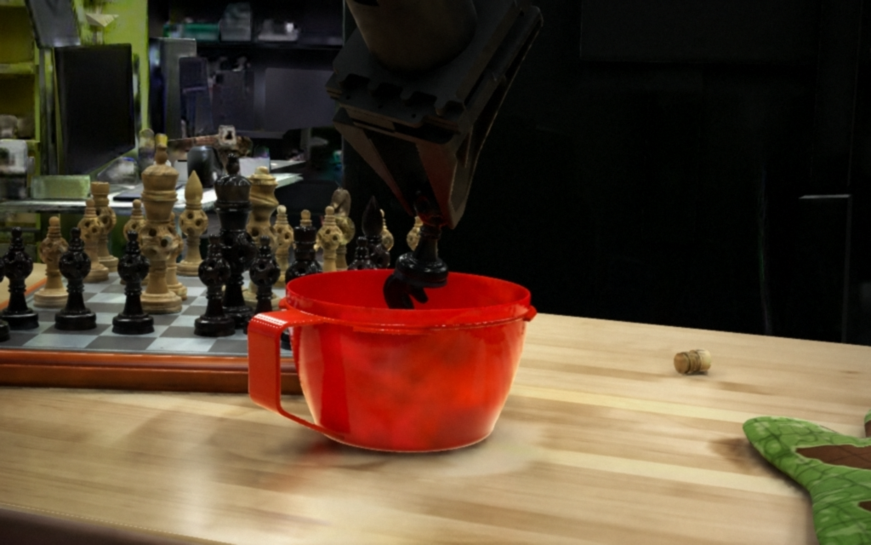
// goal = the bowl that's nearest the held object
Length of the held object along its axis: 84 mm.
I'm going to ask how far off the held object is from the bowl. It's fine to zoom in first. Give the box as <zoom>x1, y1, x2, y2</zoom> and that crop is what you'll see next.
<zoom>210, 0, 650, 440</zoom>
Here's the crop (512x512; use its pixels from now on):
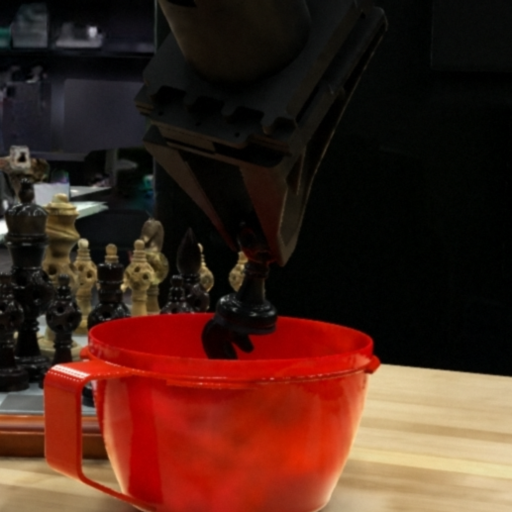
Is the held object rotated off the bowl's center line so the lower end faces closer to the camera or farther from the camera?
farther
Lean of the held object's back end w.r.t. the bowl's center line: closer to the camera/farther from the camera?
closer
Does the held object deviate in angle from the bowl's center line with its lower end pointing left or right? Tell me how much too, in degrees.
left, 9°
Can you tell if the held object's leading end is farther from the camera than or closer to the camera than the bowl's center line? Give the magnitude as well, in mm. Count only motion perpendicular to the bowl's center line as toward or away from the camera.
Can't tell exactly from this view: somewhere between 7.0 mm closer and 6.0 mm farther. A closer look or another angle would help.
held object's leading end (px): [244, 323]
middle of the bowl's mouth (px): [231, 335]
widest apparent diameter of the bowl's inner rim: 279 px
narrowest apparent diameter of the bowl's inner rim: 47 px
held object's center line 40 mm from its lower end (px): [260, 245]
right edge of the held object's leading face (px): [276, 329]
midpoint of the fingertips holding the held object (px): [262, 248]
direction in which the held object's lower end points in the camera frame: [-0.20, 0.92, 0.33]
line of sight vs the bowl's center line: 80°
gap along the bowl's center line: 6.2 mm
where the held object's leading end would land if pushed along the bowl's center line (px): [244, 335]
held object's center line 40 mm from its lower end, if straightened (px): [247, 241]
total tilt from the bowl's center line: 14°
